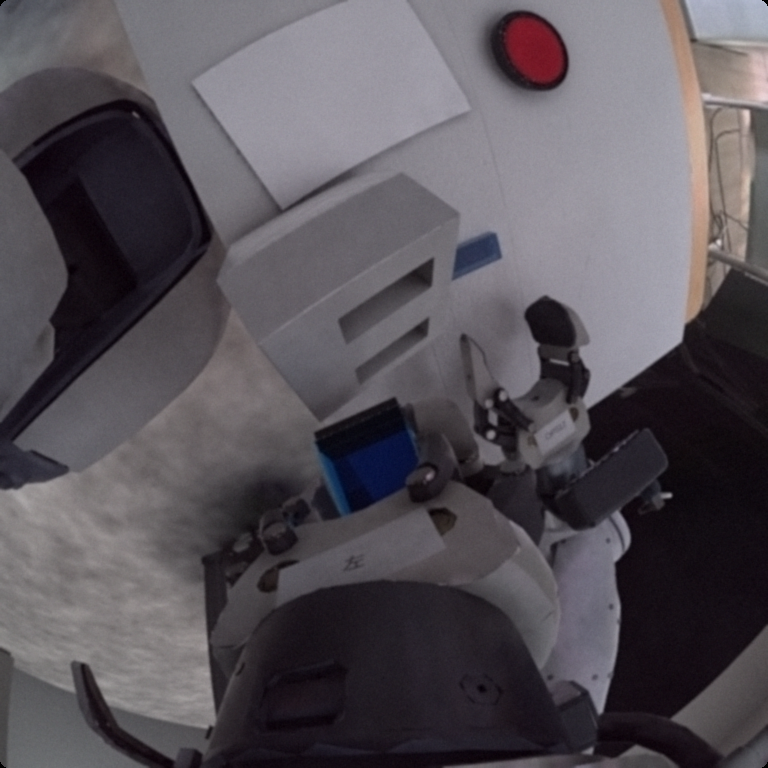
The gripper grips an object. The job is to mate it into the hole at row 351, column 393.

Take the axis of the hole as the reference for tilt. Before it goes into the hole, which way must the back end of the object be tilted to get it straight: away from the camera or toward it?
The back end must be tilted 13° away from the camera.
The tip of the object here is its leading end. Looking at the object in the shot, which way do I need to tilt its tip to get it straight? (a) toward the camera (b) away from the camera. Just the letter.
a
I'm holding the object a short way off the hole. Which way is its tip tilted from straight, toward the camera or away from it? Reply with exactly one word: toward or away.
away
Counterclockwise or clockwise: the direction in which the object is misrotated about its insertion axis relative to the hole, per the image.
counterclockwise
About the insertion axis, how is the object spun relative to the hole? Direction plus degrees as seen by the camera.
CCW 4°
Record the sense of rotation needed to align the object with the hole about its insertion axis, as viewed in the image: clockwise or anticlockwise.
clockwise
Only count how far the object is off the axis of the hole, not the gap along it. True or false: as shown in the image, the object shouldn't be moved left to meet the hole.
True
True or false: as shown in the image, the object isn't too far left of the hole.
False
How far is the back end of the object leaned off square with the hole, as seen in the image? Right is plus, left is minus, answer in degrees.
-14°
